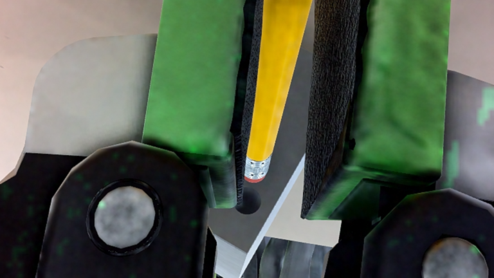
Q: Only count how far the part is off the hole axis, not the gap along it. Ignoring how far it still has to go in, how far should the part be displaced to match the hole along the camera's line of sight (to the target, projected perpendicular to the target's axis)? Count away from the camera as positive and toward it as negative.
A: -2.0 mm
